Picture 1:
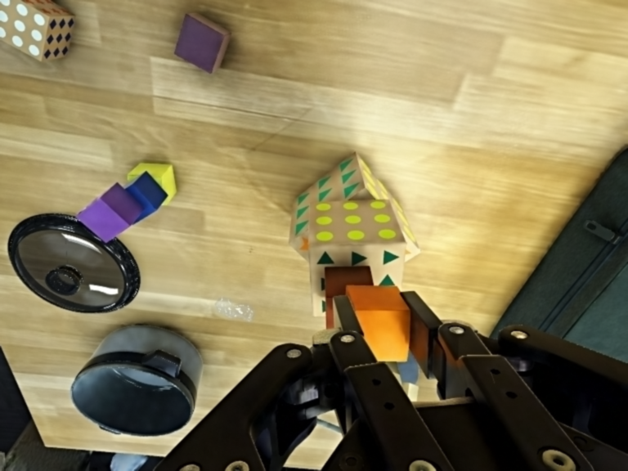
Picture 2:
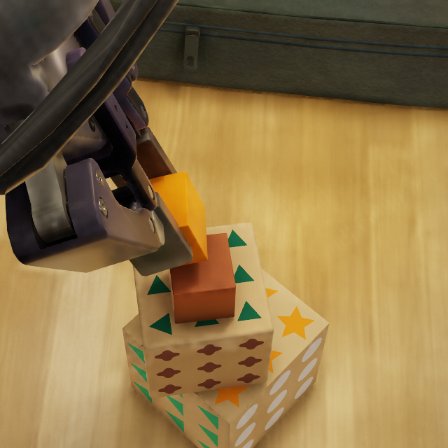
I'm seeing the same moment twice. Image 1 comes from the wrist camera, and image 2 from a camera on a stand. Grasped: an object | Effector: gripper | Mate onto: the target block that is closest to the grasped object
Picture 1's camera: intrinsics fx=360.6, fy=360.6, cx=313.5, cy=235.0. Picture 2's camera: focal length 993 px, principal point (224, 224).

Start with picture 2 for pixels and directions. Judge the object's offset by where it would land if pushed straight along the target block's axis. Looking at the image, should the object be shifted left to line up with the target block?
No
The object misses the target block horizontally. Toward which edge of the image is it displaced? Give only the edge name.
left
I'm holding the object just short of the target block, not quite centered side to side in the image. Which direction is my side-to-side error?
Leftward.
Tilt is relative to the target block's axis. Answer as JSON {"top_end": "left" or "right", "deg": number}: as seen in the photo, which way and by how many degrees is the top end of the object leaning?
{"top_end": "left", "deg": 17}
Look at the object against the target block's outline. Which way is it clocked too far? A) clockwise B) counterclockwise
A
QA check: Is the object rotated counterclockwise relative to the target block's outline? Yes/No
No
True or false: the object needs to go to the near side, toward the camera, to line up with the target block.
True
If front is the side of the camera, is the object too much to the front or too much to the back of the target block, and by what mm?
Too much to the back, 8 mm.
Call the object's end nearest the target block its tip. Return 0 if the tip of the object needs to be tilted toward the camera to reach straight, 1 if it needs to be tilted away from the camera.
1
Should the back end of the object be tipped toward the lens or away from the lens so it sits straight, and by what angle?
Toward the lens, 3°
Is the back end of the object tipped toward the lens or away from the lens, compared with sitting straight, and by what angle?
Away from the lens, 3°
